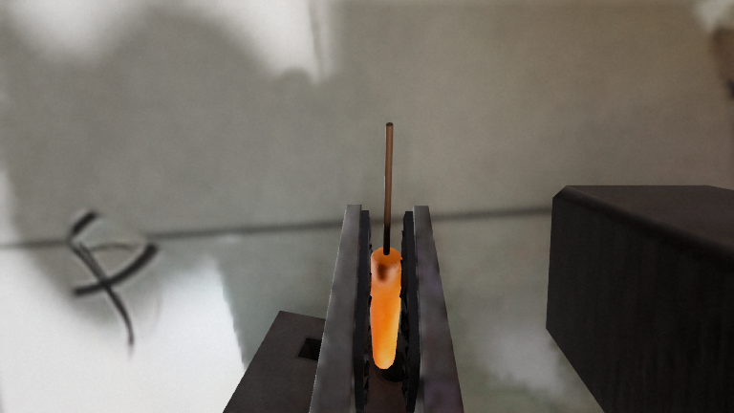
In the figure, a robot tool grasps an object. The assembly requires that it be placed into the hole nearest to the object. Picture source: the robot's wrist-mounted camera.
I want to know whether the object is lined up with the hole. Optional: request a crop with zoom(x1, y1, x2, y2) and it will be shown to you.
zoom(330, 300, 440, 410)
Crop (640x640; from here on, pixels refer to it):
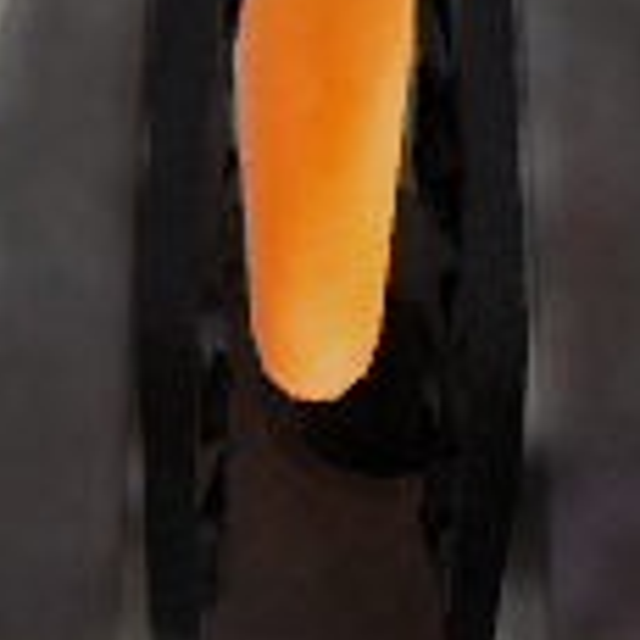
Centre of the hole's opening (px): (387, 385)
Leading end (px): (314, 363)
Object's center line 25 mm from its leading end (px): (322, 48)
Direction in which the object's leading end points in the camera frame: [0.00, 0.82, 0.57]
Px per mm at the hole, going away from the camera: 15.1
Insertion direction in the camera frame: [0.08, 0.80, 0.59]
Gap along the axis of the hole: 2.5 mm
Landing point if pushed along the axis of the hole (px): (317, 391)

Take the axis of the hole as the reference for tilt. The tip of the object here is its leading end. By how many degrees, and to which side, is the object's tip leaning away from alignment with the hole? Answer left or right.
4.3 degrees, left

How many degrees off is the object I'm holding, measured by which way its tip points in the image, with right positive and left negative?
-4.3°
